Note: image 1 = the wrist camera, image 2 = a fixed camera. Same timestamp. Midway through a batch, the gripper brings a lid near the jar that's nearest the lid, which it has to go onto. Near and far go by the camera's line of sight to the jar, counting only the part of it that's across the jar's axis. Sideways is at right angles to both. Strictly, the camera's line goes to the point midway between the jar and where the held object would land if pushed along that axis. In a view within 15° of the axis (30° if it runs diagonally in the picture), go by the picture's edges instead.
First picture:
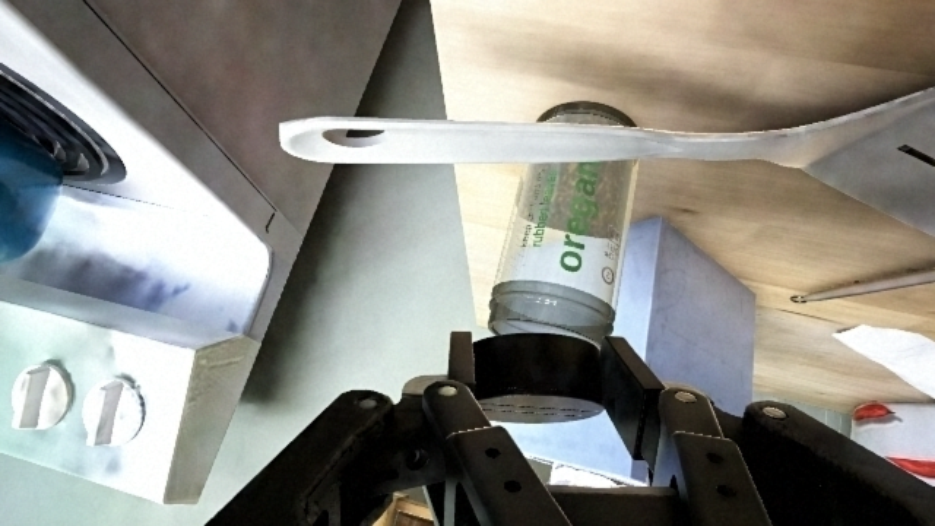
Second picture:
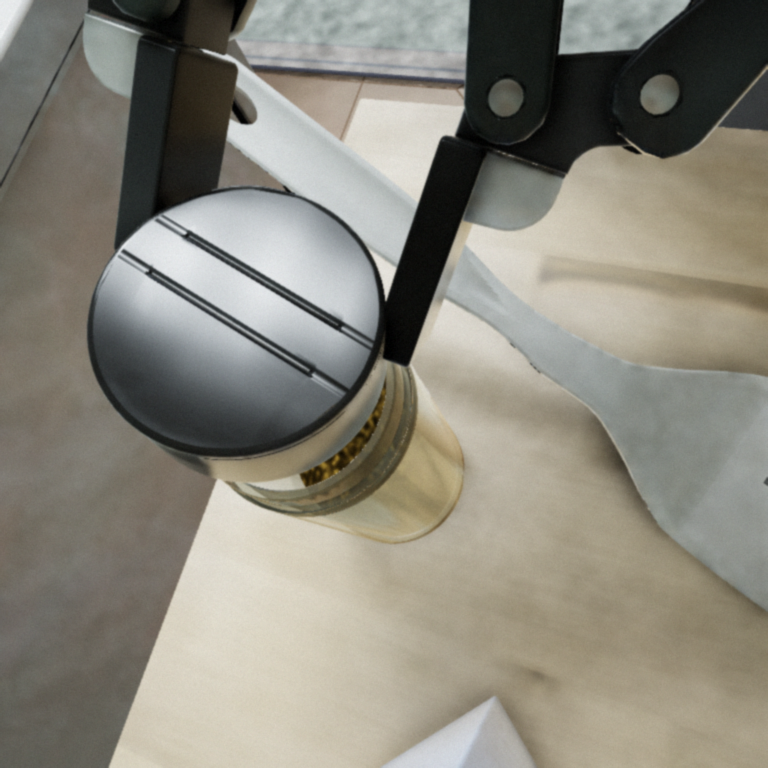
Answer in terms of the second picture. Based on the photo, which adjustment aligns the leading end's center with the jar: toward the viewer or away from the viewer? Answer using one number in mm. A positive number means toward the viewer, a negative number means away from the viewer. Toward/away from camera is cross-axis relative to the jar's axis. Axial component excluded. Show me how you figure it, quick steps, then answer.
The second picture: leading end at [259, 355], jar at [288, 389]
The first picture: leading end at [529, 355], jar at [544, 340]
Let g be the gap along the axis, d the offset away from the second picture's camera, and s the offset downward in the second picture
s ≈ -1.7 mm
In the second picture it looks 8.4 mm out along the axis: 0.49 g + 0.87 d + 0.01 s = 8.4
In the first picture it looks 6.5 mm out along the axis: 0.97 g - 0.1 d + 0.22 s = 6.5
Solving: g = 7.6 mm, d = 5.4 mm
So: 5.4
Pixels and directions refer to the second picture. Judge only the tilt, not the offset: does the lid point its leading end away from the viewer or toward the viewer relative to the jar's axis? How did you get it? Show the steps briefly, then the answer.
Leading end at [259, 355]
10 mm back along its center line: [248, 334]
If it were straight, that would be at [234, 336]
The difference has a component of 8.4 px toward the viewer
At about 4.71 px/mm, that's 8.4 / 4.71 = 1.8 mm
Its back end leans asin(1.8 / 10) = 10° that way, so its leading end points away from the viewer
So: away
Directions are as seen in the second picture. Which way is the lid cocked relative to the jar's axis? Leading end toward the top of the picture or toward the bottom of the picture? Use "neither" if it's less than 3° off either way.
down
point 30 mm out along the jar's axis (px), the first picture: [528, 422]
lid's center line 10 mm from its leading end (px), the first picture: [530, 383]
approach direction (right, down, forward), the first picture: [0.25, -0.90, 0.35]
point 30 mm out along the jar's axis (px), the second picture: [213, 332]
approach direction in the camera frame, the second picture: [0.25, 0.31, 0.92]
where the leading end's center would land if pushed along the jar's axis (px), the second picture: [275, 368]
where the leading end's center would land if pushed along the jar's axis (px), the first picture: [533, 335]
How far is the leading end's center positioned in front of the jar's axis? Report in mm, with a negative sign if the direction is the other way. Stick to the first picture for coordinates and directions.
3.7
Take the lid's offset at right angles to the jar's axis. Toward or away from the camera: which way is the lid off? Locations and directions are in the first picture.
Toward the camera
